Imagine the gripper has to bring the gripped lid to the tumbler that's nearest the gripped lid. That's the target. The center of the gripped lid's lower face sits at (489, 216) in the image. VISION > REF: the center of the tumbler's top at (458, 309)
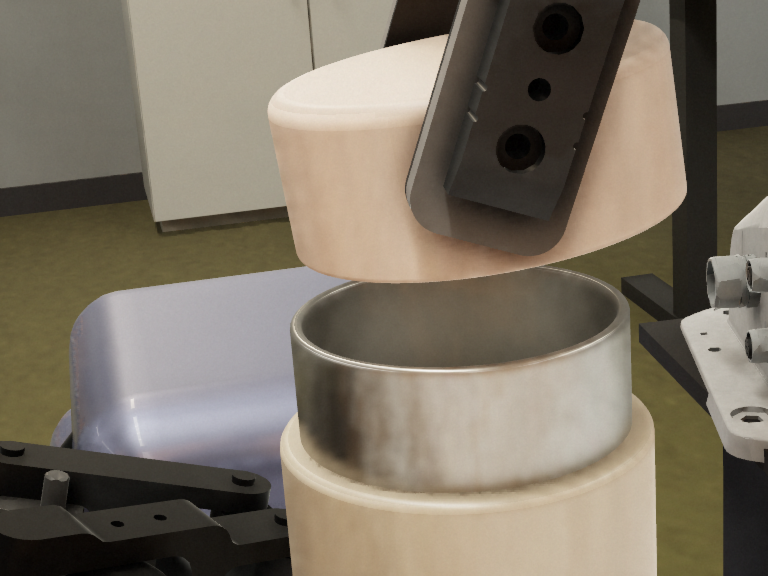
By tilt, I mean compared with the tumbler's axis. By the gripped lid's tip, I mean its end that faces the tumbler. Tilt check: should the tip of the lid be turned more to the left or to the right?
left
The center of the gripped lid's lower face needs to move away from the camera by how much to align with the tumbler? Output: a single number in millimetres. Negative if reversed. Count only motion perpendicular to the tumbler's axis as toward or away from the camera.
0.1
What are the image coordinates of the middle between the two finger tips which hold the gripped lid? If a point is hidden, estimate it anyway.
(444, 174)
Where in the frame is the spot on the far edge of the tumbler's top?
(457, 261)
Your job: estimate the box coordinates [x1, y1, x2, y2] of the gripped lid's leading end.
[297, 161, 687, 284]
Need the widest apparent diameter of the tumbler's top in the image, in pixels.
342 px
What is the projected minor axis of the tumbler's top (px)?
108 px
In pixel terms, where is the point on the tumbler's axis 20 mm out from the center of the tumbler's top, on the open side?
(451, 192)
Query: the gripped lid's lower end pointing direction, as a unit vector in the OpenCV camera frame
[0.18, 0.94, 0.30]
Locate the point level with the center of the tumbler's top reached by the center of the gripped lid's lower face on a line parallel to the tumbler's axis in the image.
(493, 307)
